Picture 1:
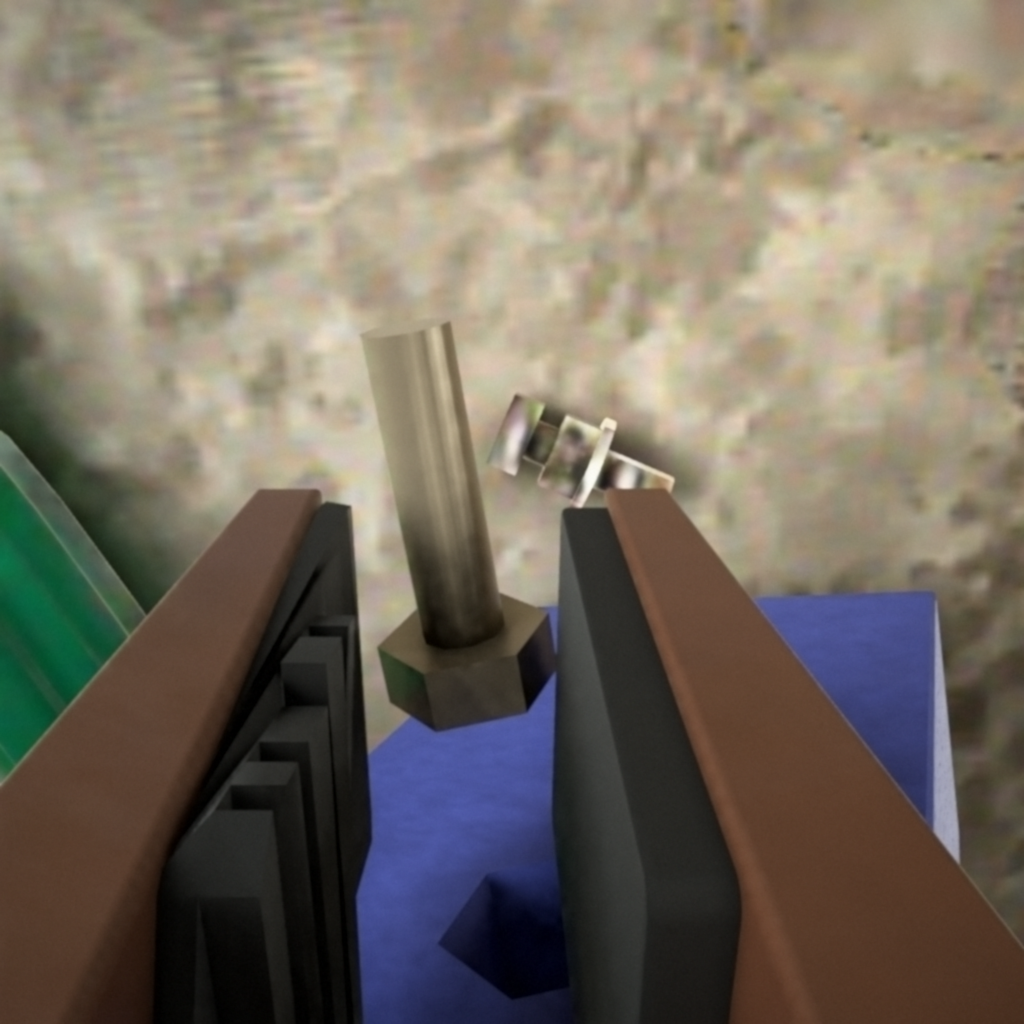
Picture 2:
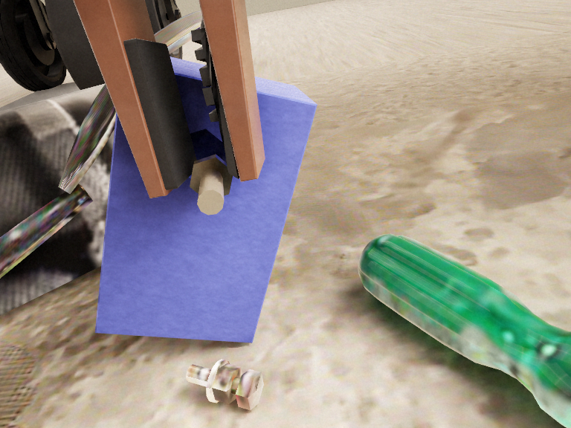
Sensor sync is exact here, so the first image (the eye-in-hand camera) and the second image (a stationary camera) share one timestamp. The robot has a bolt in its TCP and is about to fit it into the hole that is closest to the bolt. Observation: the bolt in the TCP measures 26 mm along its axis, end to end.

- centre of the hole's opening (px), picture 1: (558, 916)
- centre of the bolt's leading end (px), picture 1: (474, 684)
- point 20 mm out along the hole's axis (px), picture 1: (511, 673)
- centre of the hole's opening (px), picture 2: (200, 156)
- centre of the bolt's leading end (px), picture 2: (211, 175)
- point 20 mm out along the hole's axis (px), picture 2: (202, 178)
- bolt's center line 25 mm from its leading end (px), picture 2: (210, 201)
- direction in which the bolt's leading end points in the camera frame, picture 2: [-0.15, -0.31, 0.94]
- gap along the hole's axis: 19.7 mm
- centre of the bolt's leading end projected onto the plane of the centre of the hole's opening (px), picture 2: (209, 154)
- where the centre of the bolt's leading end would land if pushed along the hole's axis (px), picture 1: (522, 923)
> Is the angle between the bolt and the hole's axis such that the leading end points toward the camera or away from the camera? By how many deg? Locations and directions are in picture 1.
away, 8°
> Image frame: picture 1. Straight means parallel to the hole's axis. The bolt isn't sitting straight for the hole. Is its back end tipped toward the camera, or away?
Toward
